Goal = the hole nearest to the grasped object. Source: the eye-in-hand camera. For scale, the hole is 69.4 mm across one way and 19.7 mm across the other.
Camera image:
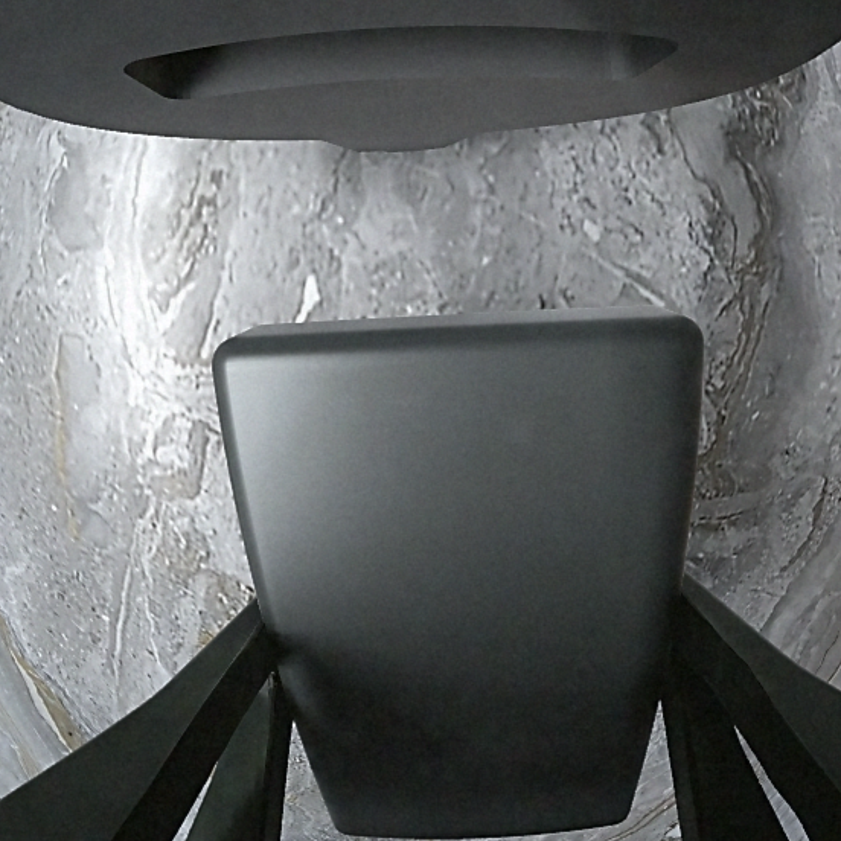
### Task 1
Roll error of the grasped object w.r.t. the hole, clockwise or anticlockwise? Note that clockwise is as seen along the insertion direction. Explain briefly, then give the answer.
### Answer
Across its leading end, its midline runs from [231, 331] to [682, 308]
Matched to the hole, that would run from [223, 335] to [672, 306]
So it's rolled about 6° anticlockwise
Answer: Anticlockwise
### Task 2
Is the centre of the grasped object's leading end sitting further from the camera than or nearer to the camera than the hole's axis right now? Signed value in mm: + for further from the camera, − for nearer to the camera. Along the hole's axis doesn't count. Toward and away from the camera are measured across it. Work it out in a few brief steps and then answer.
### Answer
Leading end at [455, 319], hole at [402, 55]
Gap along the axis ≈ 35.1 mm
Pushed straight in, it lands at [443, 72]
Its miss has a component of 18.4 px further from the camera
Scale that way ≈ 2.32 px/mm
Offset = 18.4 / 2.32 = 7.9 mm
Answer: 7.9
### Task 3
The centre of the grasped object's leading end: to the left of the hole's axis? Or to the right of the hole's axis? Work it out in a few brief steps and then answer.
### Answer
Leading end at [455, 319], hole at [402, 55]
Gap along the axis ≈ 35.1 mm
Pushed straight in, it lands at [443, 72]
Its miss has a component of 40.7 px to the right
Scale that way ≈ 7.51 px/mm
Offset = 40.7 / 7.51 = 5.4 mm
Answer: Right
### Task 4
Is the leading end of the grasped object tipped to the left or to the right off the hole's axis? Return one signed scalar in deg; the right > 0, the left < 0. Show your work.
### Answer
Leading end at [455, 319]
50 mm back along its center line: [470, 612]
If it were straight, that would be at [469, 614]
The difference has a component of 1.3 px to the right
At about 5.92 px/mm, that's 1.3 / 5.92 = 0.2 mm
Its tail end leans asin(0.2 / 50) = 0° that way
Answer: 0
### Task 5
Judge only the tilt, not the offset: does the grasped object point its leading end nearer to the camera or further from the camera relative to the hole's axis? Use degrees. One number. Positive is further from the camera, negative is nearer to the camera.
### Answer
-1
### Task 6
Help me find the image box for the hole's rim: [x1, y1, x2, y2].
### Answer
[111, 41, 690, 102]
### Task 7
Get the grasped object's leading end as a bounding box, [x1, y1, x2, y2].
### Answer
[207, 302, 706, 341]
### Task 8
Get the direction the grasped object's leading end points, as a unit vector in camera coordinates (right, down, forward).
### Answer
[-0.05, -0.98, -0.17]
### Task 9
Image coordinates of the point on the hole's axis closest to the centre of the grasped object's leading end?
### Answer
[414, 329]
